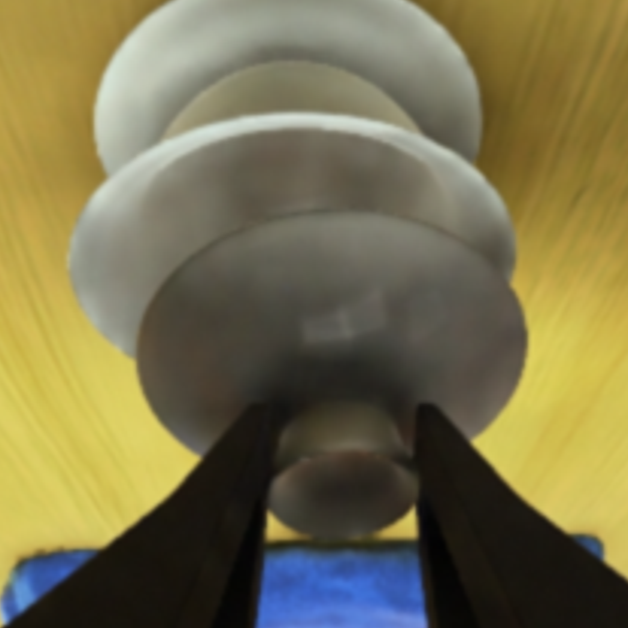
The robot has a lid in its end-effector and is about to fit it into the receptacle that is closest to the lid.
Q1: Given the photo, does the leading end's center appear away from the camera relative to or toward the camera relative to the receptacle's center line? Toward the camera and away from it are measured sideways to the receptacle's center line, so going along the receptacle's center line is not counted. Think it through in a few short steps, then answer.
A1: Leading end at x=333, y=365, receptacle at x=297, y=289
Gap along the axis ≈ 14.5 mm
Pushed straight in, it lands at x=329, y=305
Its miss has a component of 17.5 px away from the camera
Scale that way ≈ 2.97 px/mm
Offset = 17.5 / 2.97 = 5.9 mm
=> Away
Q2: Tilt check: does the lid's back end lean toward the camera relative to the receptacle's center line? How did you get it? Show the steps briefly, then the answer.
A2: Leading end at x=333, y=365
20 mm back along its center line: x=339, y=451
If it were straight, that would be at x=341, y=463
The difference has a component of 10.0 px toward the camera
At about 2.51 px/mm, that's 10.0 / 2.51 = 4.0 mm
Its back end leans asin(4.0 / 20) = 12° that way, so its leading end points away from the camera
=> Yes
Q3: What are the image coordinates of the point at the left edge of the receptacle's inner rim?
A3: x=90, y=303
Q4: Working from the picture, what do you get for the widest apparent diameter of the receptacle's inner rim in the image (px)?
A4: 414 px
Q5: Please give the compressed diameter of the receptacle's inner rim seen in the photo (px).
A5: 262 px
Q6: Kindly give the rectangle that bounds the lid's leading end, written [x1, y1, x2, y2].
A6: [136, 205, 525, 479]
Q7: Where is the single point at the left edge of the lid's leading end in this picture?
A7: x=140, y=376
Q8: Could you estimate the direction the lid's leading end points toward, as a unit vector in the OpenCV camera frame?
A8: [-0.06, -0.59, 0.80]
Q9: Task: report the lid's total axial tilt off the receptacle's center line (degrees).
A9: 12°
